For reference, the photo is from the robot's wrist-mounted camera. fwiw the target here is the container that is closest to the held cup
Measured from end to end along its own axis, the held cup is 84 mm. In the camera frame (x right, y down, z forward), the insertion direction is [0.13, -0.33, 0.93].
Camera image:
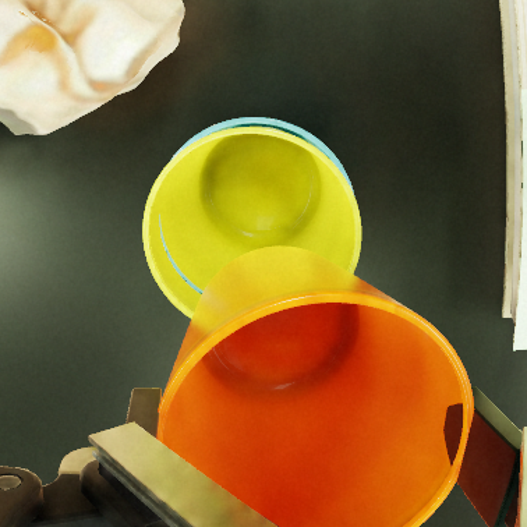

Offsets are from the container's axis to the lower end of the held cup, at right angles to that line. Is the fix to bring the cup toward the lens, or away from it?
Toward the lens, 26.0 mm.

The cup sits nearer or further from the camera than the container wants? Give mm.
Further, 26.0 mm.

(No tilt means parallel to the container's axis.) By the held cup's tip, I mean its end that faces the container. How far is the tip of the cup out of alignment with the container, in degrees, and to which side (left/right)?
7.9 degrees, left

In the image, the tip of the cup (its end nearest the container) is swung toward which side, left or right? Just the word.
left

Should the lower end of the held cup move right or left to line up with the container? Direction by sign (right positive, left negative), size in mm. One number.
-11.6

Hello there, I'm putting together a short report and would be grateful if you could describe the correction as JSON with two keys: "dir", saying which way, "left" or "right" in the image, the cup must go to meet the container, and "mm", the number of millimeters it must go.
{"dir": "left", "mm": 11.6}

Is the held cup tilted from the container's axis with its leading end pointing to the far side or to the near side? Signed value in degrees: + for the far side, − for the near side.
+4.0

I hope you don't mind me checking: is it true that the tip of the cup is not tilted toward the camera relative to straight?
Yes
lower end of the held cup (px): (276, 321)
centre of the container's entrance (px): (251, 237)
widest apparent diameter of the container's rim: 207 px
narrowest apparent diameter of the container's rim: 198 px
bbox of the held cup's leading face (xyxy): [201, 249, 348, 388]
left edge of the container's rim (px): (147, 228)
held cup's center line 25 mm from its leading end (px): (285, 350)
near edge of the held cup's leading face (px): (283, 249)
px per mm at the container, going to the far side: 2.7
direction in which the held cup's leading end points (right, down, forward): [-0.01, -0.28, 0.96]
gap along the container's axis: 11.2 mm
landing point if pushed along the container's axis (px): (276, 309)
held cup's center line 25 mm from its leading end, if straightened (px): (274, 354)
